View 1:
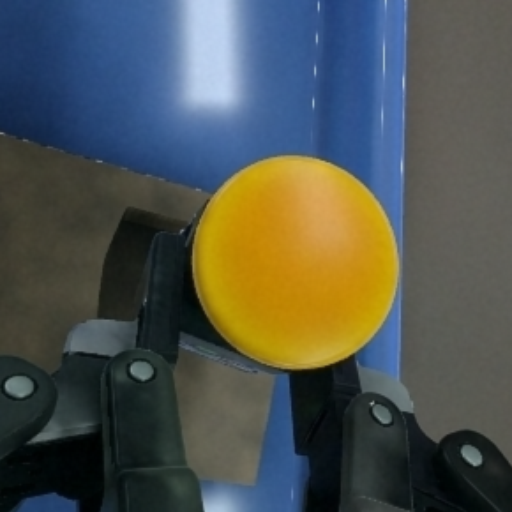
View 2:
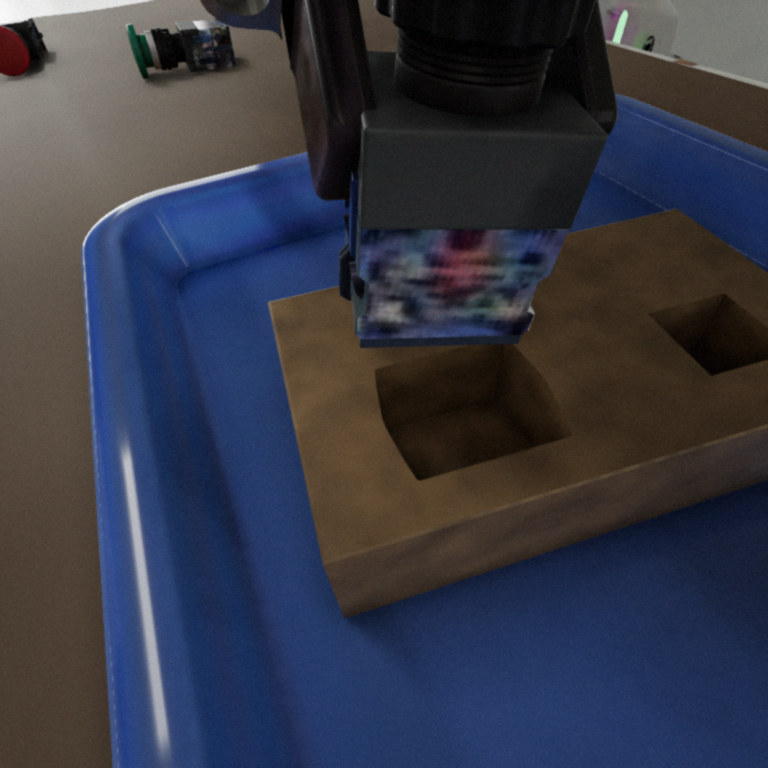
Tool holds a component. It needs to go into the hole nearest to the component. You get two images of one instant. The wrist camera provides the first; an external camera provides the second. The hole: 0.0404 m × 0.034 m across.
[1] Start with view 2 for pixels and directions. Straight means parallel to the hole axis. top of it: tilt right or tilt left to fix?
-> left

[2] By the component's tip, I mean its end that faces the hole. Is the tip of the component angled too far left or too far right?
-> Too far left

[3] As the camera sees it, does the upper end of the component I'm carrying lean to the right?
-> Yes

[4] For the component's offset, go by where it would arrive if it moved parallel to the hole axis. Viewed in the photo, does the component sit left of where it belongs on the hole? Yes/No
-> Yes

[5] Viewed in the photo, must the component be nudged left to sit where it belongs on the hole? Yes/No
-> No

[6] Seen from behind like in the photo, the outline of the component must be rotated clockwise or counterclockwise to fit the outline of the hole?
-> counterclockwise

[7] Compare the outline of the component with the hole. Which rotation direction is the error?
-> Clockwise

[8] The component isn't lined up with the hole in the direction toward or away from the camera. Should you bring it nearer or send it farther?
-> Nearer

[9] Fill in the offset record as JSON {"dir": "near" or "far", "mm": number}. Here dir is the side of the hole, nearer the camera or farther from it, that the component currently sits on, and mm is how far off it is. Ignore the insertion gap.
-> {"dir": "far", "mm": 4.2}

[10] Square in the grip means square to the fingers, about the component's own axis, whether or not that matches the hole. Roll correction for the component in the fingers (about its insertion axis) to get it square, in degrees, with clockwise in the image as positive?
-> -10°

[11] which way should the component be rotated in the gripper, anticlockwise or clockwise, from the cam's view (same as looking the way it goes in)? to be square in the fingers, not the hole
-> anticlockwise

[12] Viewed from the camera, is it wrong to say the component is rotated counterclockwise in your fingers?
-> Yes
